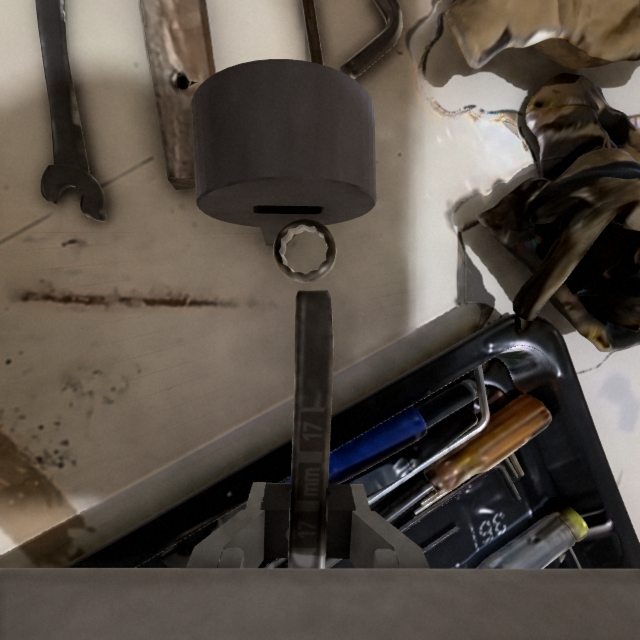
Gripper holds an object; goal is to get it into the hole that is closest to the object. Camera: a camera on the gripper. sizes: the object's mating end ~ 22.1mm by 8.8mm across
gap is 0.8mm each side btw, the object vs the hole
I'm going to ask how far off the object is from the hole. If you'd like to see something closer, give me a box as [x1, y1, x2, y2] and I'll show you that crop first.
[200, 150, 480, 430]
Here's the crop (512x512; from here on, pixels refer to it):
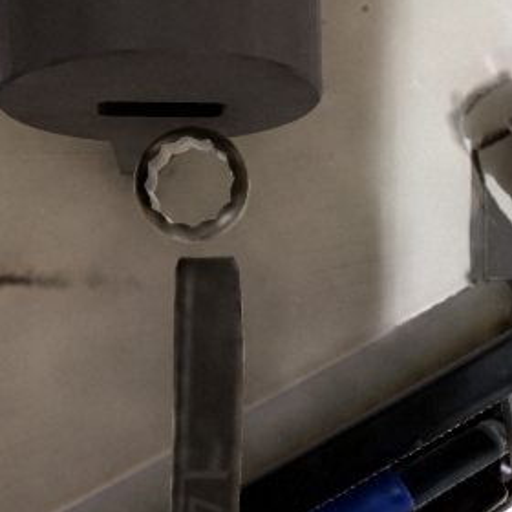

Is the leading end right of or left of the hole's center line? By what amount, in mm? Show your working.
Leading end at (193, 128), hole at (162, 109)
Gap along the axis ≈ 2.5 mm
Pushed straight in, it lands at (193, 115)
Its miss has a component of 30.3 px right
Scale that way ≈ 5.28 px/mm
Offset = 30.3 / 5.28 = 5.7 mm
=> 5.7 mm right

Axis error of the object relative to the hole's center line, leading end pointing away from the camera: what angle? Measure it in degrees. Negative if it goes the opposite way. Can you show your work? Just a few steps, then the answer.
If it were straight, the object would be seen about 77° from end-on
It's seen about 76° from end-on
Its back end leans 77 - 76 = 1° closer to the camera, so its leading end points farther from the camera
=> 1

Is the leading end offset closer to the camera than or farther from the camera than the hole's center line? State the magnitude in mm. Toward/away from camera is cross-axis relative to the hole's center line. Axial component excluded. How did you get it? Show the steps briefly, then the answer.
Leading end at (193, 128), hole at (162, 109)
Gap along the axis ≈ 2.5 mm
Pushed straight in, it lands at (193, 115)
Its miss has a component of 6.0 px farther from the camera
Scale that way ≈ 1.39 px/mm
Offset = 6.0 / 1.39 = 4.3 mm
=> 4.3 mm farther

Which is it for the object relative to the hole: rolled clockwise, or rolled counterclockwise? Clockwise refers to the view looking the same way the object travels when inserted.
Counterclockwise

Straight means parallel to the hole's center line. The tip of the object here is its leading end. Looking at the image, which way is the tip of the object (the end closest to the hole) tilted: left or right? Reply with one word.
right

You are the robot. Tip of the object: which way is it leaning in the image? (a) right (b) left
a
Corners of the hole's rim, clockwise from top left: (97, 101), (230, 103), (219, 117), (97, 116)
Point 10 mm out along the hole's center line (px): (164, 164)
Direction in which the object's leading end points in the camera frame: [0.03, -1.00, -0.05]
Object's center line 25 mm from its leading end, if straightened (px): (198, 257)
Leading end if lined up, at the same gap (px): (163, 123)
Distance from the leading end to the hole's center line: 7.2 mm
